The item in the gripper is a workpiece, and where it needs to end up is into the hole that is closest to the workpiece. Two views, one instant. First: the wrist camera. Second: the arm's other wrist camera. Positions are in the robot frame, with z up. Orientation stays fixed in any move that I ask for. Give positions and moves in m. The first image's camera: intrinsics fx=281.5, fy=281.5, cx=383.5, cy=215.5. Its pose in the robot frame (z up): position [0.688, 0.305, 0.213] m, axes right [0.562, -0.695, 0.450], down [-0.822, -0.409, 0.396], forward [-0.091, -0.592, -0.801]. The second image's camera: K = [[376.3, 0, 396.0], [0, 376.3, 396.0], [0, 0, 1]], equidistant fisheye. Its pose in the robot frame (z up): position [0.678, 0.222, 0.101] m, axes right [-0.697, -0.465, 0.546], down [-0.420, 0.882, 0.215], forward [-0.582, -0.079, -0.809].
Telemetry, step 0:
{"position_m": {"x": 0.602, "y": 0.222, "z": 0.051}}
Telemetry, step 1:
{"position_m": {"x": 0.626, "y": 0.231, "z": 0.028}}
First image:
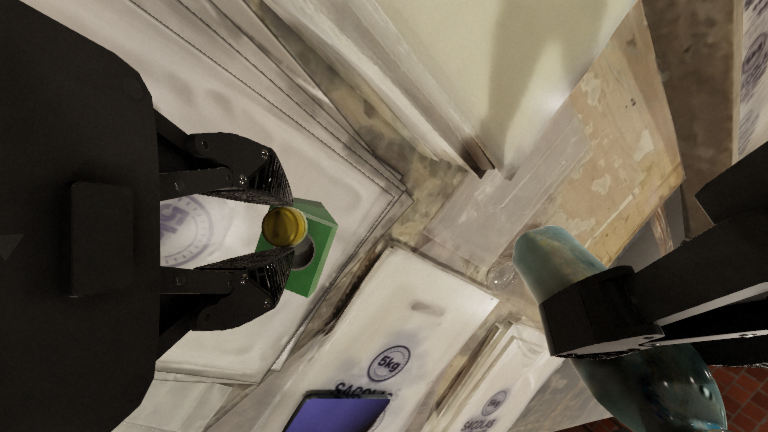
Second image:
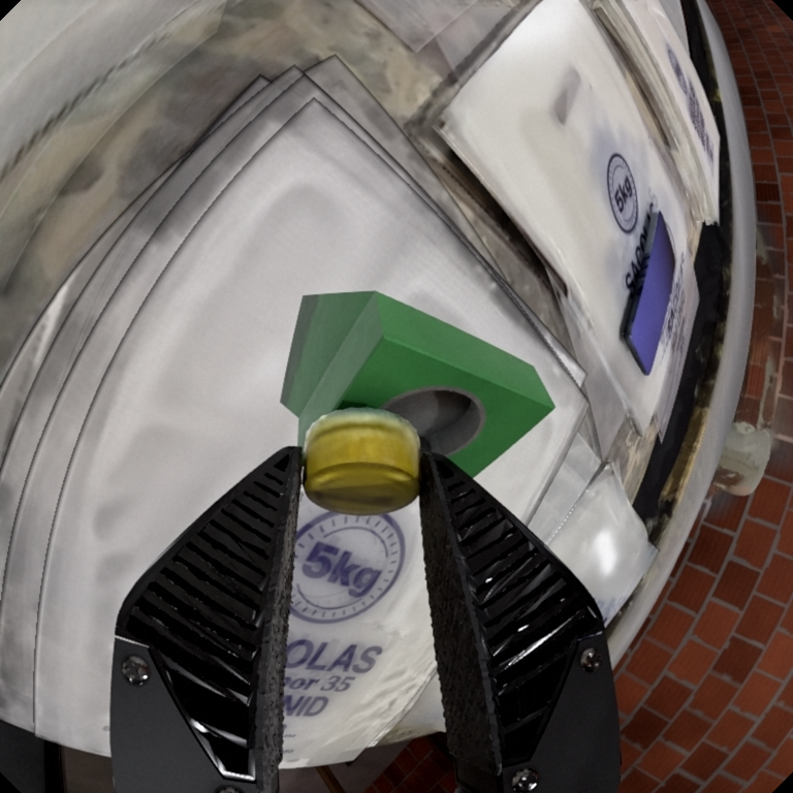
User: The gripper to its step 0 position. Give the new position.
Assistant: {"x": 0.602, "y": 0.222, "z": 0.051}

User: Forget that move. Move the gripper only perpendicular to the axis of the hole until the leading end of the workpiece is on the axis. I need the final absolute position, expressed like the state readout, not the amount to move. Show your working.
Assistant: Now at {"x": 0.626, "y": 0.231, "z": 0.028}
Move by {"x": -0.013, "y": -0.009, "z": 0.007}
x: 0.626 - 0.013 = 0.613
y: 0.231 - 0.009 = 0.222
z: 0.028 + 0.007 = 0.035
So: {"x": 0.613, "y": 0.222, "z": 0.035}
